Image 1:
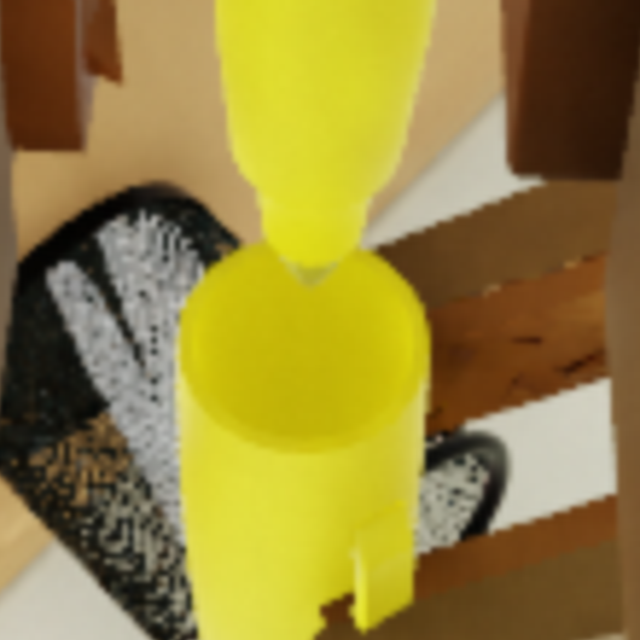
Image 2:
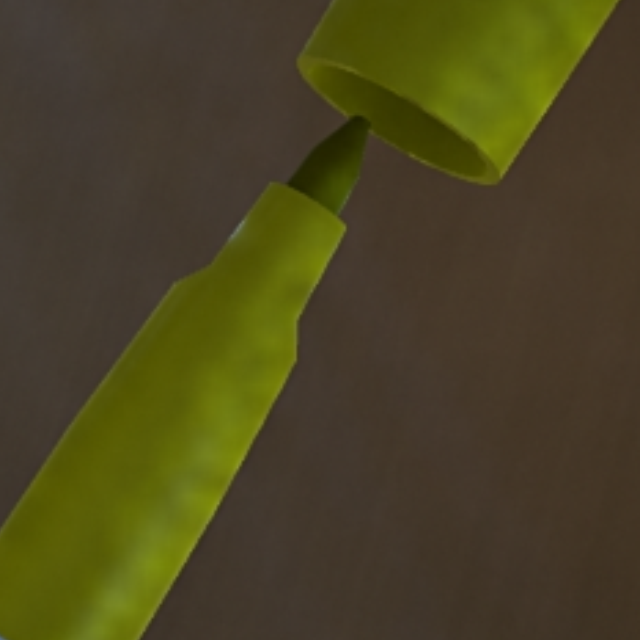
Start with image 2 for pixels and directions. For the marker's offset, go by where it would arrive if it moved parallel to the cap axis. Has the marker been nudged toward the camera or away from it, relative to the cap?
Away from it
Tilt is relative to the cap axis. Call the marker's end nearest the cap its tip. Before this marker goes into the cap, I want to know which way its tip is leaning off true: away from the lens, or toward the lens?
Away from the lens
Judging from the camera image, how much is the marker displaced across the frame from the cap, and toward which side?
1.7 mm toward the left
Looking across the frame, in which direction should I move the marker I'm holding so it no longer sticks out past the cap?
To the right.
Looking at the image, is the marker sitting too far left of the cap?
Yes
